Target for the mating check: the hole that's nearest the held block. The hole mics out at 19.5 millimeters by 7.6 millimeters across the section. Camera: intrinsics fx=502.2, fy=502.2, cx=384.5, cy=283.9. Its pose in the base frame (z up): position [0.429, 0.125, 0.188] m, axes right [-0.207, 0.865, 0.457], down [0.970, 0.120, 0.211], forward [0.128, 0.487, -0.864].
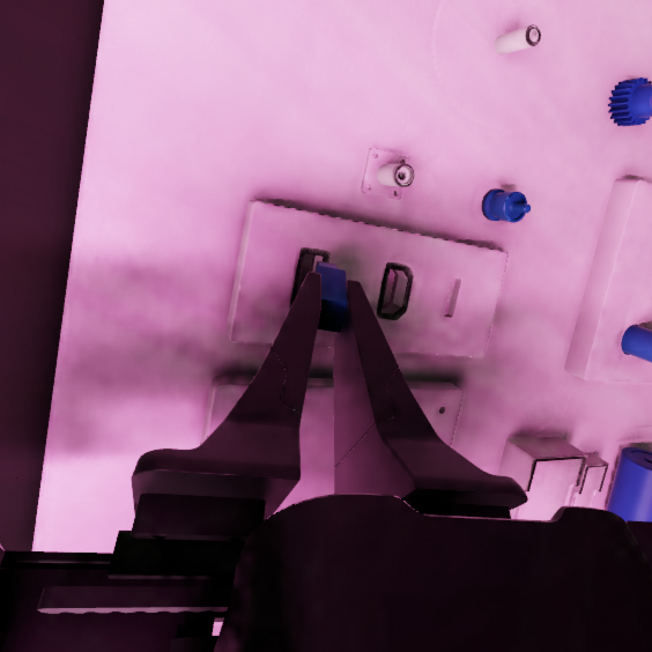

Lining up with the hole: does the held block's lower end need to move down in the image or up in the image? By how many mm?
up, 0.1 mm
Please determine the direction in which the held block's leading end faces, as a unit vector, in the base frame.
[-0.14, 0.22, -0.97]
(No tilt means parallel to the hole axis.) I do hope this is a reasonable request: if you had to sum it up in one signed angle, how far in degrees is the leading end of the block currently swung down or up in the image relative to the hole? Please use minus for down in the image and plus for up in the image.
+5.2°
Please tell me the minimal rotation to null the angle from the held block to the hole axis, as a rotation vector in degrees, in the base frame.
[-13, -8, 0]
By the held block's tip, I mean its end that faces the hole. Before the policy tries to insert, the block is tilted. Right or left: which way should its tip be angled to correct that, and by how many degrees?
Left, 14.2 degrees
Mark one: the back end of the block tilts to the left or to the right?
left
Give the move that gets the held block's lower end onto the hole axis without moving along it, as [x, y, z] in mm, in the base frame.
[0.0, -0.3, 0.0]
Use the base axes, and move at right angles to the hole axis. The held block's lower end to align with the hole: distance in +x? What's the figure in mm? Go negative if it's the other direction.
0.0
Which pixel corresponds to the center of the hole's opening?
[309, 280]
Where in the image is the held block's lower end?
[320, 287]
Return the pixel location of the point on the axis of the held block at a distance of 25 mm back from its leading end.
[329, 314]
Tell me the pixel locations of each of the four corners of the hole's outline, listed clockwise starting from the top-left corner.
[304, 253], [324, 256], [314, 307], [294, 305]
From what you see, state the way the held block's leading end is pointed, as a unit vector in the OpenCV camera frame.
[-0.22, -0.32, 0.92]
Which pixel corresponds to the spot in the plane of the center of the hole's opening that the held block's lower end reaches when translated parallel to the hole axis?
[310, 280]
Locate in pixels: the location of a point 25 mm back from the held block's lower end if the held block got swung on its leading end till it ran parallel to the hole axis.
[348, 305]
